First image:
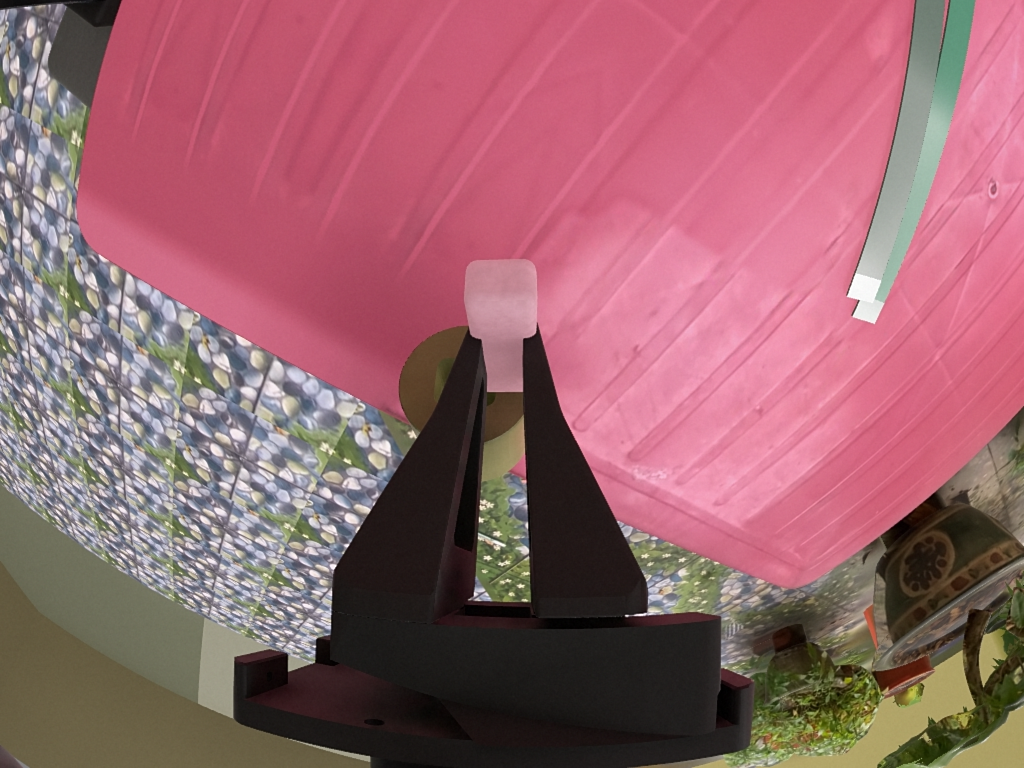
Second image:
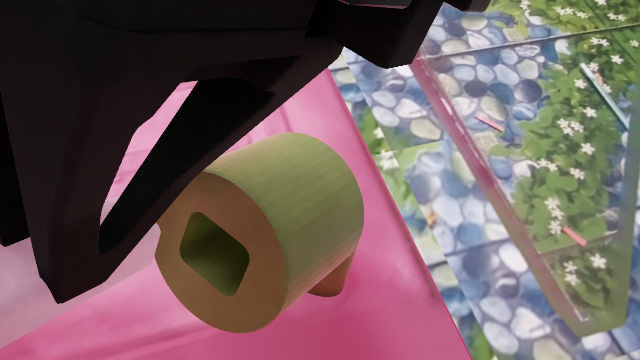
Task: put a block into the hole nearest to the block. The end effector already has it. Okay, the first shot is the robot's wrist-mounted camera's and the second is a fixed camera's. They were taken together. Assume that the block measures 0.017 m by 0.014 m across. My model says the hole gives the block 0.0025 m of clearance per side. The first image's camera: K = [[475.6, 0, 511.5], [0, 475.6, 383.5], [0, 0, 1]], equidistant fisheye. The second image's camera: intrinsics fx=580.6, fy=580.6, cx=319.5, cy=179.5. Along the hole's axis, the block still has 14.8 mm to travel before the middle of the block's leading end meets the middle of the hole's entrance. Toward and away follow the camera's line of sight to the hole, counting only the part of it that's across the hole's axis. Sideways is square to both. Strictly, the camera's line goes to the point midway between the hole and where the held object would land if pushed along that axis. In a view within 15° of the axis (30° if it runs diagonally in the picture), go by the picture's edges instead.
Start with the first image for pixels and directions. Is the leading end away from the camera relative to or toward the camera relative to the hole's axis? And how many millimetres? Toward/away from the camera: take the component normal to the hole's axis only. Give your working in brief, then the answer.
The first image: leading end at (507, 375), hole at (465, 381)
The second image: leading end at (137, 228), hole at (213, 254)
Let g be the gap along the axis, d the offset away from the first image's camera, and s the offset to the right in the first image
s ≈ 14.2 mm
In the first image it looks -0.5 mm out along the axis: 0.47 g + 0.88 d - 0.08 s = -0.5
In the second image it looks 13.0 mm out along the axis: 0.74 g + 0.53 d + 0.41 s = 13.0
Solving: g = 14.9 mm, d = -7.2 mm
So: toward, 7.2 mm
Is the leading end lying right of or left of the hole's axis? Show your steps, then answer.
Leading end at (507, 375), hole at (465, 381)
Gap along the axis ≈ 14.8 mm
Pushed straight in, it lands at (507, 395)
Its miss has a component of 40.5 px right
Scale that way ≈ 2.84 px/mm
Offset = 40.5 / 2.84 = 14.3 mm
So: right
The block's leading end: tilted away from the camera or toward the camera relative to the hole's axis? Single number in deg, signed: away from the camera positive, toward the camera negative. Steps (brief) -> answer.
If it were straight, the block would be seen about 28° from end-on
It's seen about 27° from end-on
Its back end leans 28 - 27 = 1° toward the camera, so its leading end points away from the camera
So: 1
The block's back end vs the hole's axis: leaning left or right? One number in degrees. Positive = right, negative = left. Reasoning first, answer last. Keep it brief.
Leading end at (507, 375)
50 mm back along its center line: (500, 277)
If it were straight, that would be at (505, 272)
The difference has a component of 5.6 px left
At about 4.33 px/mm, that's 5.6 / 4.33 = 1.3 mm
Its back end leans asin(1.3 / 50) = 1° that way, so its leading end points right
So: -1
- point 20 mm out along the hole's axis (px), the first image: (460, 352)
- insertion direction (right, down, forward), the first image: [0.00, 0.46, 0.89]
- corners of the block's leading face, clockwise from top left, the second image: (120, 192), (166, 226), (154, 264), (111, 231)
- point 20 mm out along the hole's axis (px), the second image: (160, 286)
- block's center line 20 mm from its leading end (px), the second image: (73, 259)
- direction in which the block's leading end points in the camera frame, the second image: [0.48, -0.28, 0.83]
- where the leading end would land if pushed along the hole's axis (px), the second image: (178, 209)
